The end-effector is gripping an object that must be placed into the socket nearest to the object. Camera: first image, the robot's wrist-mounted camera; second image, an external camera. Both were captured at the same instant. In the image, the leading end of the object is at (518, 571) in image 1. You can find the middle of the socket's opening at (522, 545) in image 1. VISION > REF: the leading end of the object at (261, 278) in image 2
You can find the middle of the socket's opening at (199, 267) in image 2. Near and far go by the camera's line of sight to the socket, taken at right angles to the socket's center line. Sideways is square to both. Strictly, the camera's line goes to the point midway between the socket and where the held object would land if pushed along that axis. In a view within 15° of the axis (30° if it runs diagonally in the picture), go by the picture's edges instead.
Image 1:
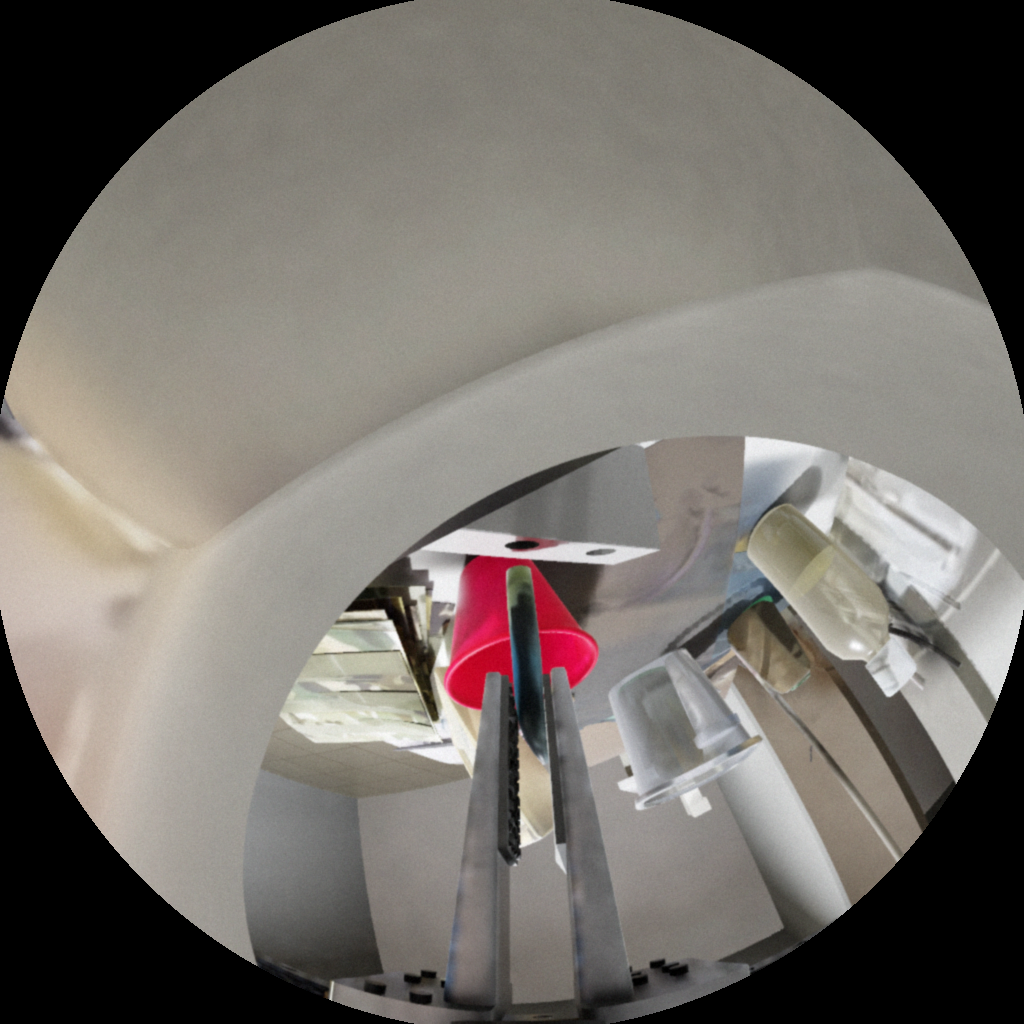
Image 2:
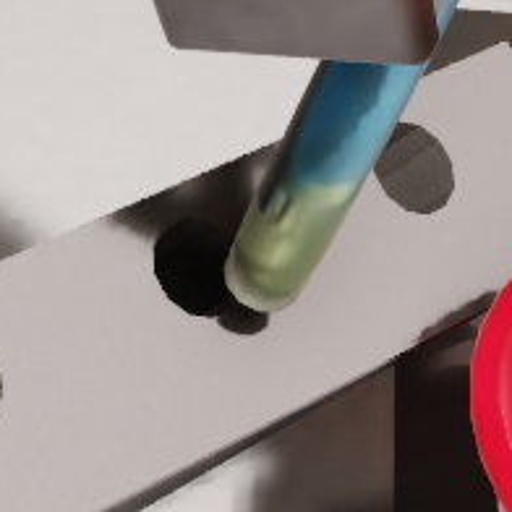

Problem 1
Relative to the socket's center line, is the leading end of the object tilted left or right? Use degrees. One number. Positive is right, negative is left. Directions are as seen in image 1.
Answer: -3.4

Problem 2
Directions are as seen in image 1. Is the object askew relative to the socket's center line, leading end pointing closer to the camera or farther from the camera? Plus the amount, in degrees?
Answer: farther, 16.8°

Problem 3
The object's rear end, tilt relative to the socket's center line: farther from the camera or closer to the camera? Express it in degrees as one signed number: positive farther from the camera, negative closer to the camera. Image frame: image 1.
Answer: -16.8

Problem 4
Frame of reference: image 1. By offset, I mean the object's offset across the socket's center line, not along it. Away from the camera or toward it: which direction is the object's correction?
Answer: Toward the camera.

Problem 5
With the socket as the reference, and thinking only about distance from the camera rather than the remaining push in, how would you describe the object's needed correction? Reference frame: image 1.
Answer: Closer to the camera
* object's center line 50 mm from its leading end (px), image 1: (531, 707)
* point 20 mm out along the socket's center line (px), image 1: (523, 600)
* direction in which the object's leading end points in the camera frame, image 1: [-0.07, -0.80, 0.59]
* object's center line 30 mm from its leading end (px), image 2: (344, 119)
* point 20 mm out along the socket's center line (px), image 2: (283, 205)
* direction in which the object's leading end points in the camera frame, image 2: [-0.11, 0.48, 0.87]
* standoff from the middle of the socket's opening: 8.6 mm
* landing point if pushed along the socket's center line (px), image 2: (226, 302)
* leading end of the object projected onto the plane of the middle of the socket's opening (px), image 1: (517, 548)

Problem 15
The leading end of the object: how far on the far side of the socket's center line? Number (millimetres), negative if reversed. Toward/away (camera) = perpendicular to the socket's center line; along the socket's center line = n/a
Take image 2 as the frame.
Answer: 0.2
